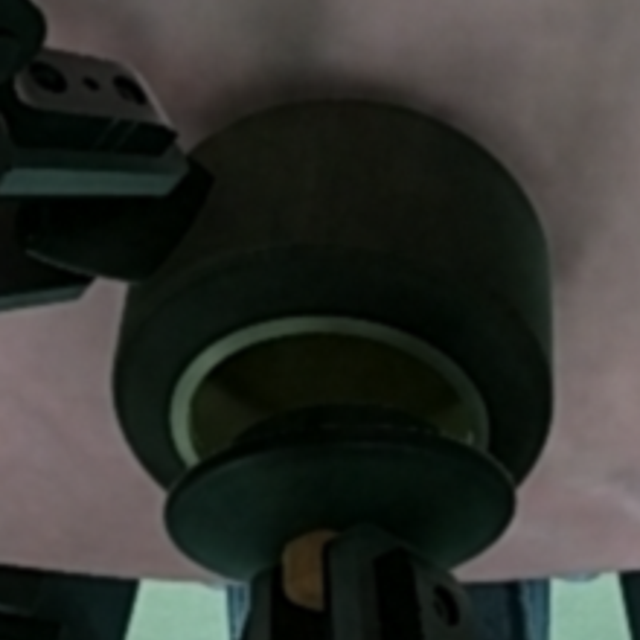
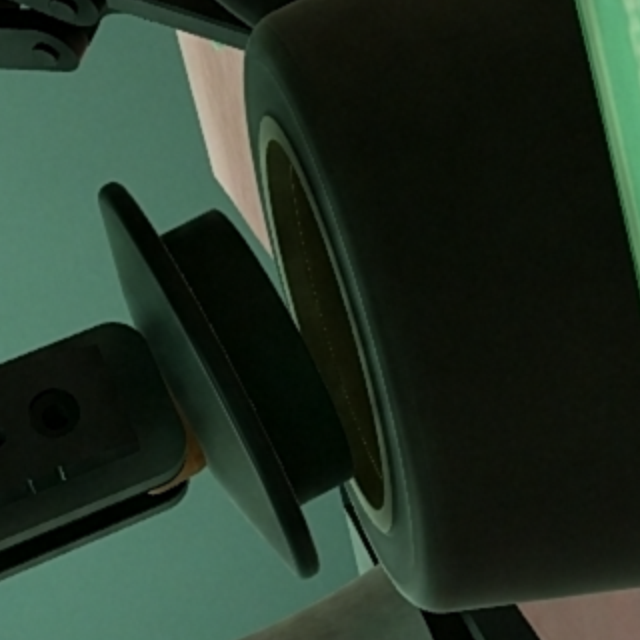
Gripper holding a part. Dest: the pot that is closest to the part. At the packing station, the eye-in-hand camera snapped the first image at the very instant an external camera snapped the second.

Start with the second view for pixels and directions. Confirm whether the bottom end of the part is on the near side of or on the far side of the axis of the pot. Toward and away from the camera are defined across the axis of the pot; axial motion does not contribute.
near side
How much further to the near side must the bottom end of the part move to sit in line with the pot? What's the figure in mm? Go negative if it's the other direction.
-2.0
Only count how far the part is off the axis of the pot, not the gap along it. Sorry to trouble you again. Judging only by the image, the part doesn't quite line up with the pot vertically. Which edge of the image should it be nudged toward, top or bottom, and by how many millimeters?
Top, 0.8 mm
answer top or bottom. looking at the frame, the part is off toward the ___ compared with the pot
bottom
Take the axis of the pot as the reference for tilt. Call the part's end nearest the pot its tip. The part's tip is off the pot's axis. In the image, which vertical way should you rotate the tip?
Down
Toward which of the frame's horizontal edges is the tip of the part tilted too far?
Toward the top edge
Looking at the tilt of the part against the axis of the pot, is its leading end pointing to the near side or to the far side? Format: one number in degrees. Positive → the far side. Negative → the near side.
1
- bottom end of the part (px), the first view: (337, 468)
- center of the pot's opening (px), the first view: (328, 443)
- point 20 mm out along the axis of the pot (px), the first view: (320, 530)
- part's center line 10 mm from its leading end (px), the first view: (340, 517)
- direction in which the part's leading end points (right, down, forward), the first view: [-0.06, -0.74, 0.67]
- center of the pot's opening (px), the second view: (322, 326)
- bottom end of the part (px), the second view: (283, 344)
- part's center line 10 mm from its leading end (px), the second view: (219, 377)
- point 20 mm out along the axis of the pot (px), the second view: (185, 366)
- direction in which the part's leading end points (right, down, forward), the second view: [0.88, -0.46, 0.08]
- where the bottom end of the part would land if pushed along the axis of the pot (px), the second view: (325, 331)
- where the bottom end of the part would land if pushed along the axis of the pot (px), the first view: (339, 443)
